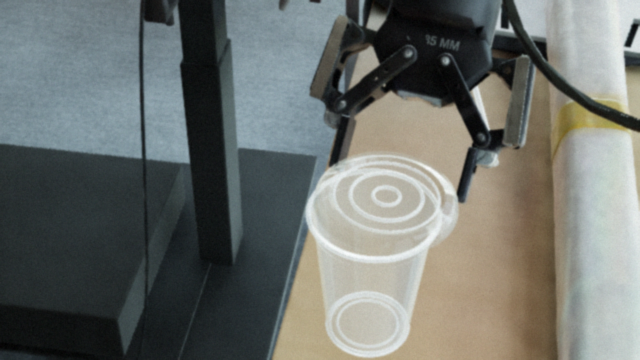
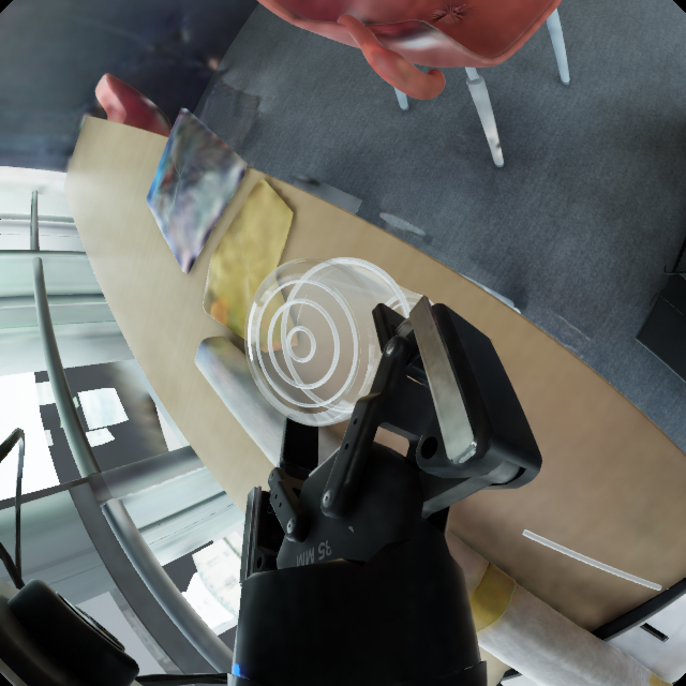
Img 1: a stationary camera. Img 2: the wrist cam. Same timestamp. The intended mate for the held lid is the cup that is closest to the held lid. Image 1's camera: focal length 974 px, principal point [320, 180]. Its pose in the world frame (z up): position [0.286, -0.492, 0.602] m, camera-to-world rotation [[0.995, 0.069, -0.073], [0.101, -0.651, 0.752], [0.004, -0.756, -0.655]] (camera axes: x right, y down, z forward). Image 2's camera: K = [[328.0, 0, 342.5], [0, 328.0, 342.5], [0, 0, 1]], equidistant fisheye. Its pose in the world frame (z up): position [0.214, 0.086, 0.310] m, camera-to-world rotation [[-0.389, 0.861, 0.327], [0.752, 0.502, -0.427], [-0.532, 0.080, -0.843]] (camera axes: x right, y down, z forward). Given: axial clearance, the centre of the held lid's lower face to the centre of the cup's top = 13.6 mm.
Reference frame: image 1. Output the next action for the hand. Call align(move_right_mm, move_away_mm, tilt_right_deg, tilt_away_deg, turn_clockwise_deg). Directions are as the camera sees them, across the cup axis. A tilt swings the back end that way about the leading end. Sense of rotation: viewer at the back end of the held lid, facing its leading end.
align(-7.7, 8.0, -1, -1, 0)
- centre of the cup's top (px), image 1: [373, 211]
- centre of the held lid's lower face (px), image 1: [385, 205]
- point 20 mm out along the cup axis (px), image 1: [375, 189]
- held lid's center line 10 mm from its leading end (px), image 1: [386, 193]
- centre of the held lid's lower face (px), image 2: [309, 342]
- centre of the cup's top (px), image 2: [338, 336]
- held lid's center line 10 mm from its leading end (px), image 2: [298, 344]
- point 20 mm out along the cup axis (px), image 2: [317, 338]
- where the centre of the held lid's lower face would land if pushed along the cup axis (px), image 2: [323, 341]
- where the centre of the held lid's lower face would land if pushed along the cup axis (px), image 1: [384, 220]
